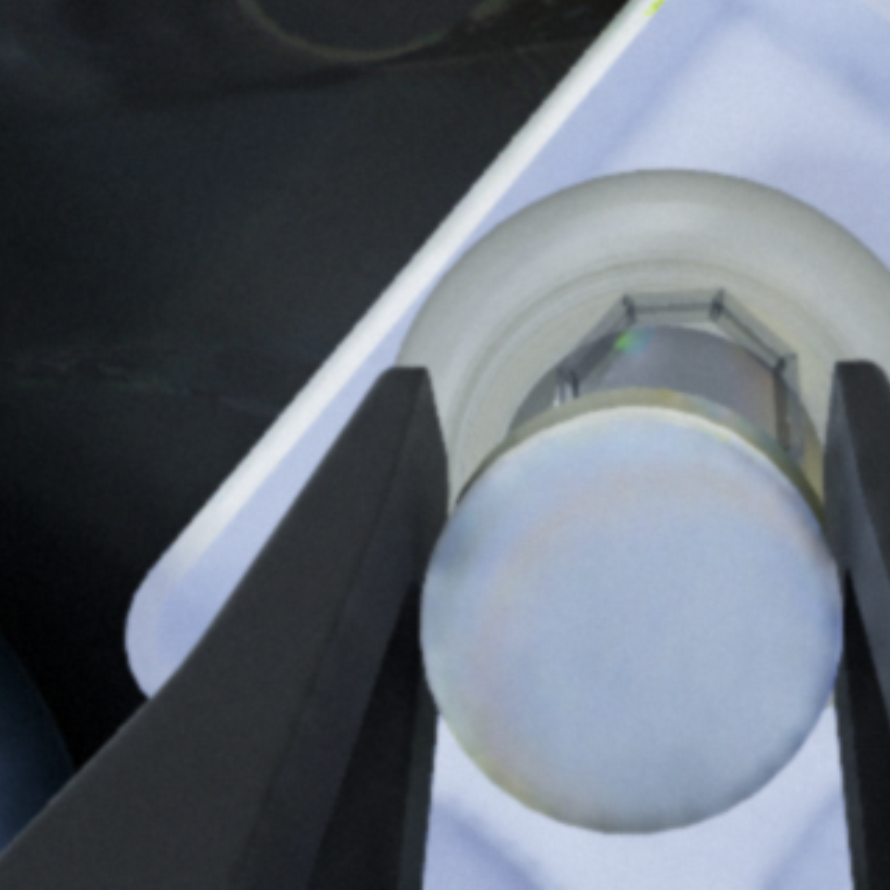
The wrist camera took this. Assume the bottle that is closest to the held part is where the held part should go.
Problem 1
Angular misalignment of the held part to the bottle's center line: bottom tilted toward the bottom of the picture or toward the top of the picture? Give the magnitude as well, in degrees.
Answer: 6° up

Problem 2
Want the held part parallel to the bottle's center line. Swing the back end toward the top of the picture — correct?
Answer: Yes

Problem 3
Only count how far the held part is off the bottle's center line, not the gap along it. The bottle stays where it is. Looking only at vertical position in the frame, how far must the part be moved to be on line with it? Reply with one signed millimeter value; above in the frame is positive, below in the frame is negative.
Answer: +16.4 mm

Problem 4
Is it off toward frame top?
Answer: No

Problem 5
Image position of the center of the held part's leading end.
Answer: (639, 588)

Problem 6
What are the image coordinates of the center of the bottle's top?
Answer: (680, 410)

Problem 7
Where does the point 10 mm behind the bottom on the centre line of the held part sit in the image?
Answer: (635, 607)

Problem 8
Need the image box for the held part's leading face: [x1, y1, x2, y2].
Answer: [438, 388, 838, 789]

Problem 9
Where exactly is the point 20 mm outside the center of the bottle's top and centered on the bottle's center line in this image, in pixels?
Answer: (684, 390)

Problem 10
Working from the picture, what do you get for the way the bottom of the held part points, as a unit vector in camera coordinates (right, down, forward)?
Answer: [-0.02, 0.03, 1.00]

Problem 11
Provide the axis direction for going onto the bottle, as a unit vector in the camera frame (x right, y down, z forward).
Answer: [-0.04, 0.13, 0.99]

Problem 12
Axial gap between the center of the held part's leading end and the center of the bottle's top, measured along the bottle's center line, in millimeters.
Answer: Hard to tell when looking along the axis: roughly 17 to 32 mm. A look from the side would settle it.

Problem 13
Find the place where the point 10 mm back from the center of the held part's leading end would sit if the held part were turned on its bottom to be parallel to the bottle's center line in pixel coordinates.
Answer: (637, 593)

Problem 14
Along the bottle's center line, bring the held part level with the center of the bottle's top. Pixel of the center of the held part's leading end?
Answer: (641, 579)
